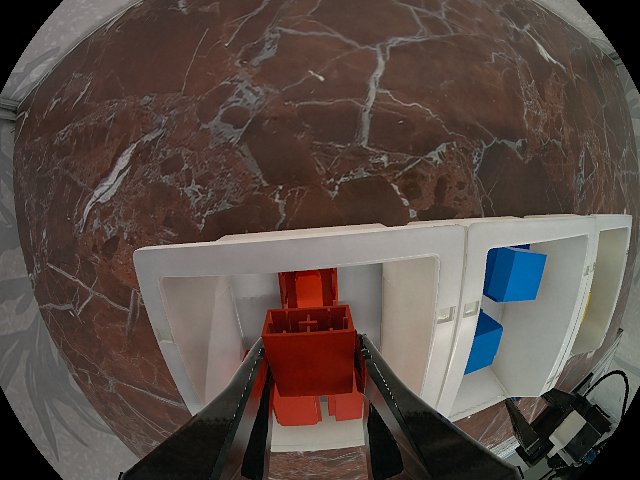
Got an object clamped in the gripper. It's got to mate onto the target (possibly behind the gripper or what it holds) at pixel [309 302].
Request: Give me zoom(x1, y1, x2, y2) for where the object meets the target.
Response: zoom(240, 250, 450, 460)
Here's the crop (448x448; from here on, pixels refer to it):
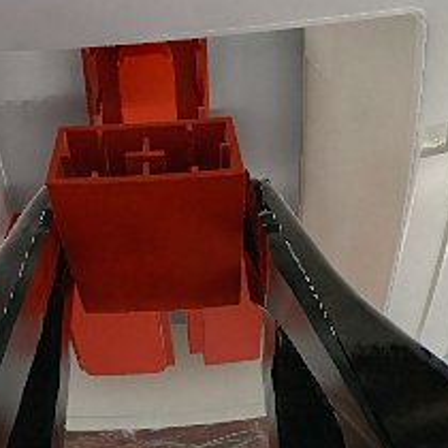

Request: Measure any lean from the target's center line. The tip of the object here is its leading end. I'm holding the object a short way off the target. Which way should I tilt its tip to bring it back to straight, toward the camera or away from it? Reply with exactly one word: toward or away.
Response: away

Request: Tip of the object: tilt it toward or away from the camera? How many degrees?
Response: Away, 10°

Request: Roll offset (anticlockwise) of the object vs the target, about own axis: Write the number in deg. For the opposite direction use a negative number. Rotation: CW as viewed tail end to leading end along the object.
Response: 1

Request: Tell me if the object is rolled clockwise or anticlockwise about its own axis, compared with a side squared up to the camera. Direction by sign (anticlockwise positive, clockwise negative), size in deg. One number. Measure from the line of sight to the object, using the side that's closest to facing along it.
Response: 4

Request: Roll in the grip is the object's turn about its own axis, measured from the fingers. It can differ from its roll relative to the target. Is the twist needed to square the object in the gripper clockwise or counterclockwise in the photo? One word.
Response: clockwise

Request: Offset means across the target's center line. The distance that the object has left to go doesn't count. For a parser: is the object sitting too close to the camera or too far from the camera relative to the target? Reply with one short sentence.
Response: It is too far from the camera.
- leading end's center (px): (153, 196)
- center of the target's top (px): (148, 112)
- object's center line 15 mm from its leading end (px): (154, 253)
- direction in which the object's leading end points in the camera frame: [-0.04, -0.35, 0.94]
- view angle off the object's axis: 45°
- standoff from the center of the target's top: 34.9 mm
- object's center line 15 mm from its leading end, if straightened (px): (155, 243)
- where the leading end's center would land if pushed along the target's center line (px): (149, 122)
